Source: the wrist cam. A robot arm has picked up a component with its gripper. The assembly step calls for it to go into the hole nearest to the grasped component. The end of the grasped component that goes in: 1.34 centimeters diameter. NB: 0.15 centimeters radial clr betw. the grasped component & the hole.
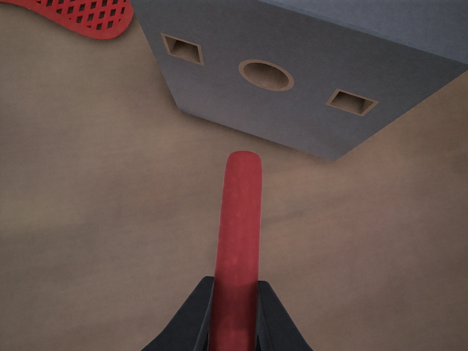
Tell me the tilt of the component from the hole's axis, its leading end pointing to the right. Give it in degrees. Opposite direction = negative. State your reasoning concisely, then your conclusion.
Leading end at (244, 156)
50 mm back along its center line: (233, 311)
If it were straight, that would be at (195, 299)
The difference has a component of 38.0 px to the right
At about 3.22 px/mm, that's 38.0 / 3.22 = 11.8 mm
Its rear end leans asin(11.8 / 50) = 14° that way, so its leading end points to the left
Answer: -14
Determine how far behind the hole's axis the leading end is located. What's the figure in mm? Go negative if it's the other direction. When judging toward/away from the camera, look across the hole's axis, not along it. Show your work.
Leading end at (244, 156), hole at (265, 76)
Gap along the axis ≈ 27.8 mm
Pushed straight in, it lands at (269, 85)
Its miss has a component of 7.4 px away from the viewer
Scale that way ≈ 1.27 px/mm
Offset = 7.4 / 1.27 = 5.8 mm
Answer: 5.8
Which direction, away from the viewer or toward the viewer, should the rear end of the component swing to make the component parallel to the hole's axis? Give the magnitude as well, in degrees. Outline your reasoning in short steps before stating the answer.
If it were straight, the component would be seen about 78° from end-on
It's seen about 67° from end-on
Its rear end leans 78 - 67 = 11° toward the viewer, so its leading end points away from the viewer
Answer: 11° away
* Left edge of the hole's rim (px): (243, 68)
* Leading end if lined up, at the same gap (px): (240, 151)
